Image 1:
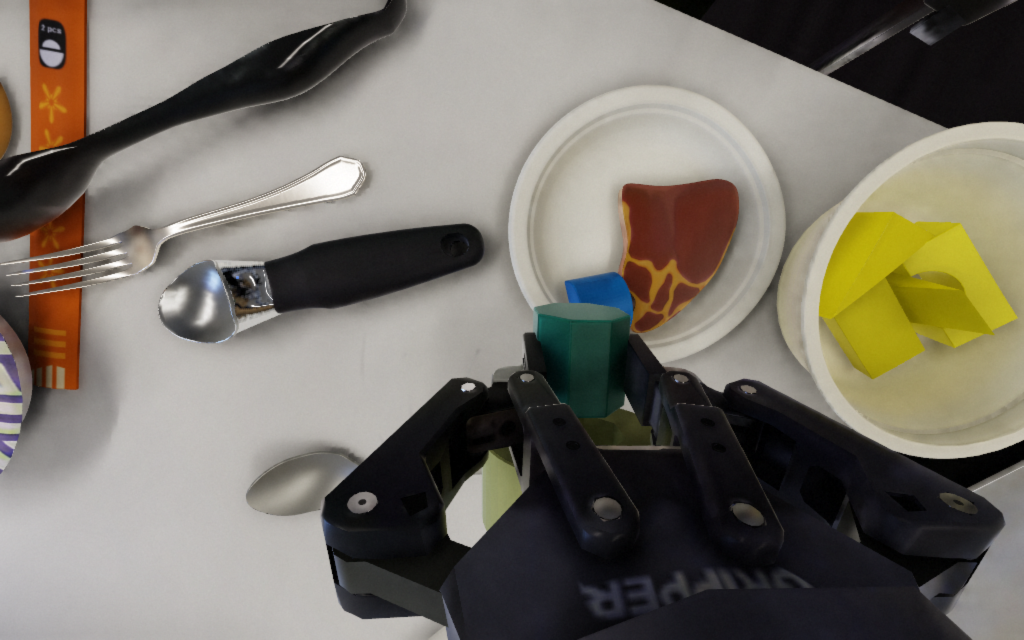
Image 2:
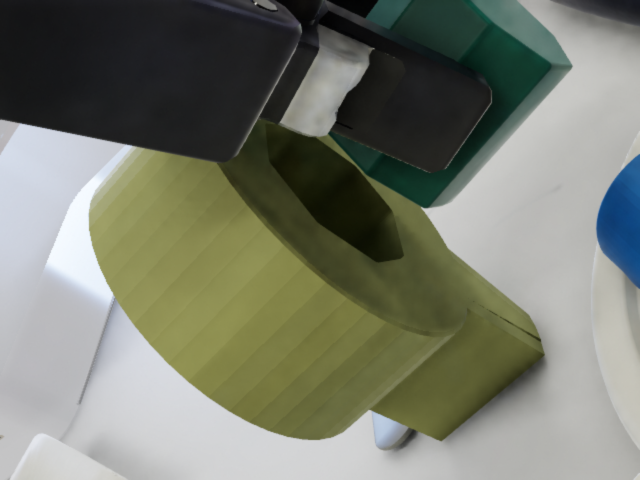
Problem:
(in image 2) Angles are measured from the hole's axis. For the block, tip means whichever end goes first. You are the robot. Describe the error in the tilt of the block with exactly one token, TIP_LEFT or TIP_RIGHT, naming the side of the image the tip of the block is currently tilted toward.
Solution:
TIP_RIGHT

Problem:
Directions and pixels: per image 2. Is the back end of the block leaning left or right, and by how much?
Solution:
Left, 5°

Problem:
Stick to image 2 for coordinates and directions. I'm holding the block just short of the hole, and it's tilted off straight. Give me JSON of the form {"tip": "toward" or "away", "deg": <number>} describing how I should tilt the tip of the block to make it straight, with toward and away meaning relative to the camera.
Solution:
{"tip": "toward", "deg": 2}
